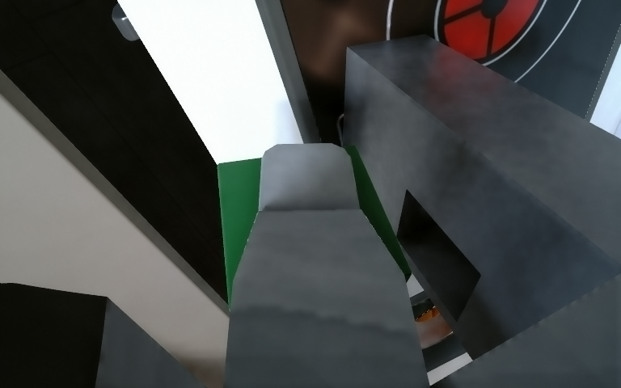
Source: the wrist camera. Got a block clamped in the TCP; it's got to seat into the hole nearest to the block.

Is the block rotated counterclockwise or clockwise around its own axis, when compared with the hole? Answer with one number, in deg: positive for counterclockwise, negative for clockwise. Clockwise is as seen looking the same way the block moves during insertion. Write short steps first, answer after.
Across its leading end, its midline runs from x=350, y=176 to x=398, y=299
Matched to the hole, that would run from x=349, y=184 to x=401, y=292
So it's rolled about 9° clockwise
So: -9

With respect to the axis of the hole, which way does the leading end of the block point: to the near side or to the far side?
Near side

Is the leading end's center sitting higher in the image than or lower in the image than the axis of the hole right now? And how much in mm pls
Higher, 11.6 mm

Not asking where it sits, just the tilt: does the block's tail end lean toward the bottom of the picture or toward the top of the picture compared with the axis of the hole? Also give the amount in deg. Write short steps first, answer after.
Leading end at x=371, y=230
30 mm back along its center line: x=257, y=250
If it were straight, that would be at x=260, y=263
The difference has a component of 14.1 px toward the top of the picture
At about 4.07 px/mm, that's 14.1 / 4.07 = 3.5 mm
Its tail end leans asin(3.5 / 30) = 7° that way, so its leading end points toward the bottom of the picture
So: Up, 7°

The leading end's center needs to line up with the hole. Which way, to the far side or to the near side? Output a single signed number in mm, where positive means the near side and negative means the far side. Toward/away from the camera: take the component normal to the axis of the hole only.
-25.3

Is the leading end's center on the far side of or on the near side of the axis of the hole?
Near side

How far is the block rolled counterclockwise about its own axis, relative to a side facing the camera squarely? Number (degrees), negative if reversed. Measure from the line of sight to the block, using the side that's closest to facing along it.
+31

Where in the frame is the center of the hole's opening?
x=430, y=252

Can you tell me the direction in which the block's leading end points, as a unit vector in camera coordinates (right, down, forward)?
[0.97, -0.15, 0.17]

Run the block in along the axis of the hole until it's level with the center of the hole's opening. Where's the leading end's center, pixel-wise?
x=459, y=203

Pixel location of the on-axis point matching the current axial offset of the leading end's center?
x=357, y=277
